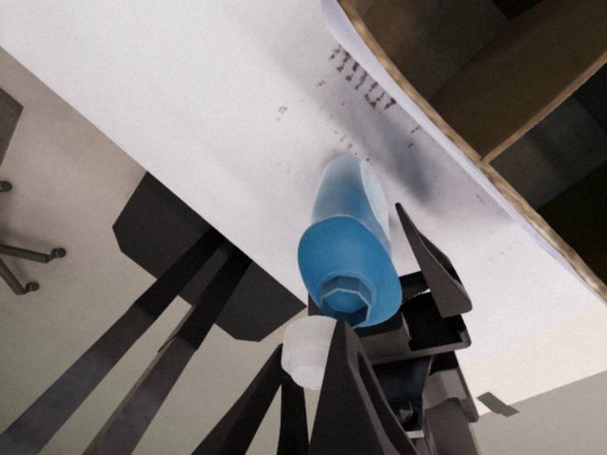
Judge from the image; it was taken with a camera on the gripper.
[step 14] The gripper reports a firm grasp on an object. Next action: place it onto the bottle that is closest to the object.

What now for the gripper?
Tilt the object's tail end 10° left and 7° towards the camera, pivoting on its leading end. Shift the object 11.5 mm right and 12.1 mm towards the camera. Then push it straight on.

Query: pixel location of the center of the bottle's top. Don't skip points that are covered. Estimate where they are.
(344, 309)

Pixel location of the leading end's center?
(316, 336)

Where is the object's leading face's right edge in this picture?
(349, 338)

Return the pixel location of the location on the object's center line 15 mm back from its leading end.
(317, 366)

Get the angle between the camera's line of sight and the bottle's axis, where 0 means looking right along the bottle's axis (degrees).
41

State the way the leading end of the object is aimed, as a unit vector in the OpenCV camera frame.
[0.01, -0.56, 0.83]

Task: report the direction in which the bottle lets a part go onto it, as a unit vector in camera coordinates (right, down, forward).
[0.18, -0.44, 0.88]

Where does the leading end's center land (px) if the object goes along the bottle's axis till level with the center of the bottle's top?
(318, 324)

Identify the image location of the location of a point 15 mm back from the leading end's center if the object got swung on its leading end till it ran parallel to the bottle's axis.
(311, 362)
